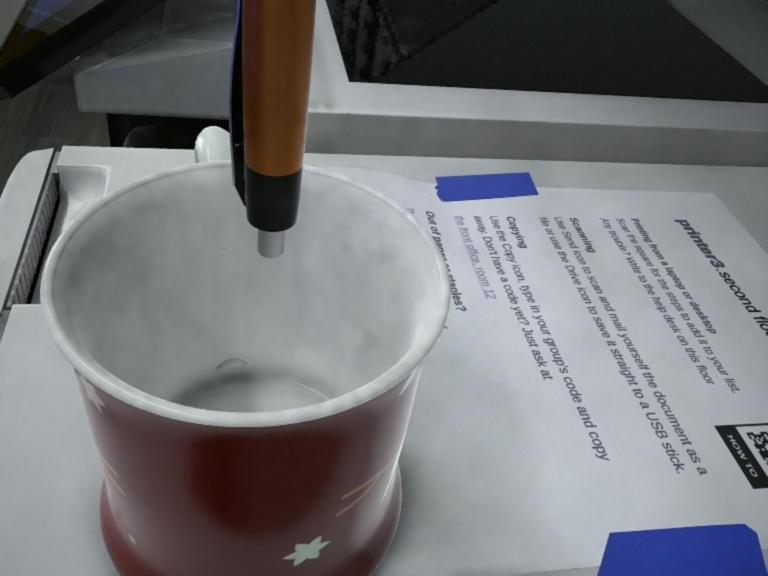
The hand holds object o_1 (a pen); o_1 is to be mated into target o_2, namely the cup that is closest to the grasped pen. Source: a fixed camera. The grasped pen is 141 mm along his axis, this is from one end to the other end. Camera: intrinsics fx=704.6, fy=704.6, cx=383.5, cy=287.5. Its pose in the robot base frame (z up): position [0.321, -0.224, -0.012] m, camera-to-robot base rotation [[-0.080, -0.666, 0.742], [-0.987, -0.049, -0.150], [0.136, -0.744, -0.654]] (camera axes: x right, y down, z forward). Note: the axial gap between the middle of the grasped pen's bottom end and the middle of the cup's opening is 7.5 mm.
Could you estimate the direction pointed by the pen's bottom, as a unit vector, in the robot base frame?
[0.01, 0.00, -1.00]
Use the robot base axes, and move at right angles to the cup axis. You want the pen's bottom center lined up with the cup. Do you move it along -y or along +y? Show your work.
Move right ≈ -3.8 mm, along [0.03, -1.00, 0.00]
Move farther from the camera ≈ 4.0 mm, along [1.00, 0.03, 0.00]
y: -3.8 × -1.0 + 4.0 × 0.03 = 3.9 mm
=> +y
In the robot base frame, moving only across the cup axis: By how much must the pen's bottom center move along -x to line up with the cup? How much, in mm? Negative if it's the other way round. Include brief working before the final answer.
Move right ≈ -3.8 mm, along [0.03, -1.00, 0.00]
Move farther from the camera ≈ 4.0 mm, along [1.00, 0.03, 0.00]
x: -3.8 × 0.03 + 4.0 × 1.0 = 3.9 mm
=> -3.9
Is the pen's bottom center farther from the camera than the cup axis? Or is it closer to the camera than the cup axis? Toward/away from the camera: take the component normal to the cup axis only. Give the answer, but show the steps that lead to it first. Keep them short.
Bottom at (270, 251), cup at (253, 264)
Gap along the axis ≈ 7.5 mm
Pushed straight in, it lands at (269, 276)
Its miss has a component of 11.1 px closer to the camera
Scale that way ≈ 2.78 px/mm
Offset = 11.1 / 2.78 = 4.0 mm
=> Closer
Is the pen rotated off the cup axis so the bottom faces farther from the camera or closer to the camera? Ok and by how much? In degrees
0°
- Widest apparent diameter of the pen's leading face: 27 px
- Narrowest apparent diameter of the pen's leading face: 17 px
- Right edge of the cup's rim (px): (434, 270)
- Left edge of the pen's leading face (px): (257, 250)
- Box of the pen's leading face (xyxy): [257, 242, 284, 259]
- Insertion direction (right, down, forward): [-0.14, 0.74, 0.65]
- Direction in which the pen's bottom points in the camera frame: [-0.13, 0.74, 0.66]
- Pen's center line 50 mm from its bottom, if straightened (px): (279, 32)
